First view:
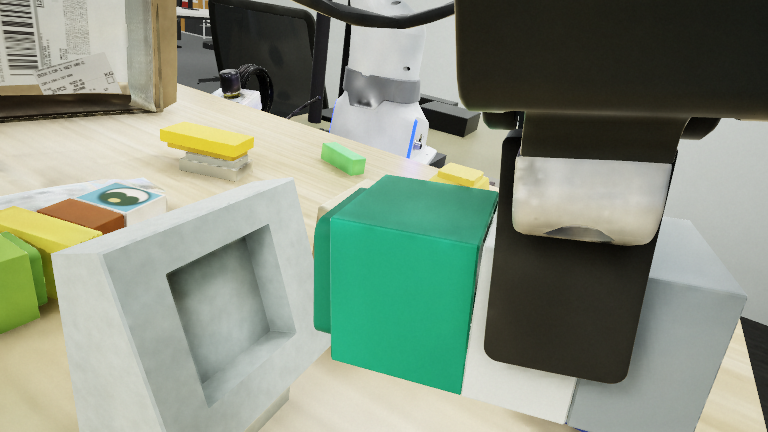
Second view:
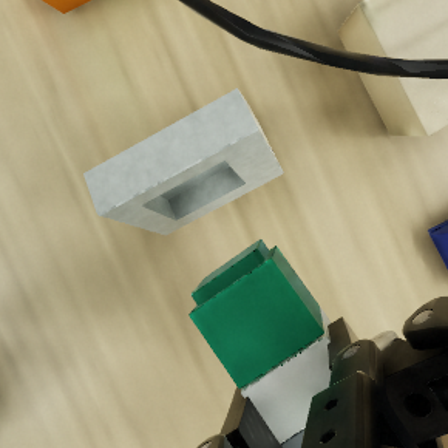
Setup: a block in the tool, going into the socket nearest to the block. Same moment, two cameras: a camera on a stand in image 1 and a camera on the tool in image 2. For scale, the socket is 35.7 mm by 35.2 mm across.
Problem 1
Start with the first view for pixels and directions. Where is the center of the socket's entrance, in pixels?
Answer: (241, 308)
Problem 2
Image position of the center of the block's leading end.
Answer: (339, 254)
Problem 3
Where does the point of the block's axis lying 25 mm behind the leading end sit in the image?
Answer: (447, 278)
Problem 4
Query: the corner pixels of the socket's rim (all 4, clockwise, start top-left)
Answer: (164, 274), (268, 223), (297, 332), (208, 408)
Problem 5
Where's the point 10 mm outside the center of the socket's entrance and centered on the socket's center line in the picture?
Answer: (269, 310)
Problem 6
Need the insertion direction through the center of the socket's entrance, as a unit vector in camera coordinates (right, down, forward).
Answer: [-0.88, 0.05, 0.48]
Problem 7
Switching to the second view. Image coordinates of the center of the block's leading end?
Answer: (227, 264)
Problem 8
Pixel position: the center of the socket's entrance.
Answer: (197, 193)
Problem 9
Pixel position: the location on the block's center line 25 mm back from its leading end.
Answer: (270, 325)
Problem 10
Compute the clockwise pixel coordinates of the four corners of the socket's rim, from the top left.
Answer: (139, 206), (224, 160), (246, 183), (176, 220)
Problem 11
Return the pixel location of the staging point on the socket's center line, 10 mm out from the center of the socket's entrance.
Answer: (207, 215)
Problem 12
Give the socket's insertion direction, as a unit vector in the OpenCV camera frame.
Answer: [-0.41, -0.84, 0.35]
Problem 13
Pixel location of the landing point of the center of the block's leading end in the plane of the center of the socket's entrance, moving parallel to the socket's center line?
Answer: (192, 182)
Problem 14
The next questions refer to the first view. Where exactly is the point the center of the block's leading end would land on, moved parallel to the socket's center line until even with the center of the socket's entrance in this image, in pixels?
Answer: (234, 256)
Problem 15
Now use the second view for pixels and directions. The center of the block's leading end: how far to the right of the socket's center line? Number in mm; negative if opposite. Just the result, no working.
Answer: -0.3
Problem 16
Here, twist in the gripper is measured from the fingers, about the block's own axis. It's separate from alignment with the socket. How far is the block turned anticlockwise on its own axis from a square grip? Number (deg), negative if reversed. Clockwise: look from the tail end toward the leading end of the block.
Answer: 1
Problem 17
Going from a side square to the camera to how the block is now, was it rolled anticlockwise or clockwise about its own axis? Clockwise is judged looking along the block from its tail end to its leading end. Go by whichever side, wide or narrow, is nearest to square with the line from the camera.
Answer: Anticlockwise
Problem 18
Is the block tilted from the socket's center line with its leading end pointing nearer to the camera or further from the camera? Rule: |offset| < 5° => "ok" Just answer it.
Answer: Nearer
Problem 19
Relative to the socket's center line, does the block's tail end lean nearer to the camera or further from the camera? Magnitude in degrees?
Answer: 14° further
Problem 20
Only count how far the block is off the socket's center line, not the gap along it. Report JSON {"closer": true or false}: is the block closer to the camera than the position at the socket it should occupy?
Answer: {"closer": true}
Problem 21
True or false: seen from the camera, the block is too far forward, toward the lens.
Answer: True
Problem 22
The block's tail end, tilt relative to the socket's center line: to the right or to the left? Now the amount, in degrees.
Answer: 11° right
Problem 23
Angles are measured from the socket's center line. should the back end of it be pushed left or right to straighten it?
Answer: left
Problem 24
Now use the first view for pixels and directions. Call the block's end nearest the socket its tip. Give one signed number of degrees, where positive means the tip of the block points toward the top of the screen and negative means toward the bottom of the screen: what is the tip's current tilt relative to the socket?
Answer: 11
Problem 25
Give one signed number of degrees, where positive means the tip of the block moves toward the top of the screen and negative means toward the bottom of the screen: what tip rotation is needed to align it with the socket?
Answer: -11
